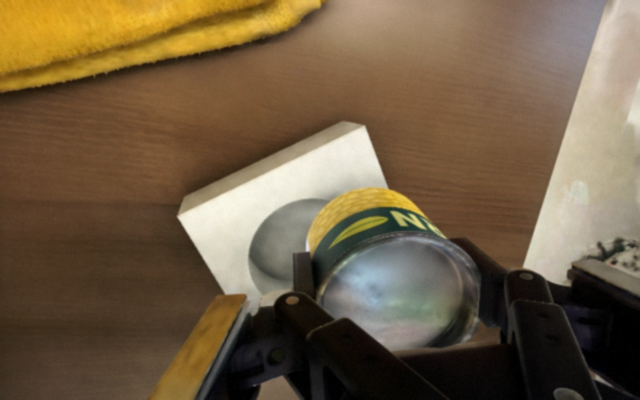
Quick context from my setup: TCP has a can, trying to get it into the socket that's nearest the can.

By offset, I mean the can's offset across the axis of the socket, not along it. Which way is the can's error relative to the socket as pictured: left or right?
Right

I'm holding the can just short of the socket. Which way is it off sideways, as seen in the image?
Right.

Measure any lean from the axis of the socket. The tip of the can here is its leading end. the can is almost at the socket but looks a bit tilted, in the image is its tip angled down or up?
its tip is angled up.

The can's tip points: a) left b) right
b

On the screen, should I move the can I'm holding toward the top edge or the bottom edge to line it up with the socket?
bottom

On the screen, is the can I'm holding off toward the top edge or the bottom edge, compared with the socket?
top
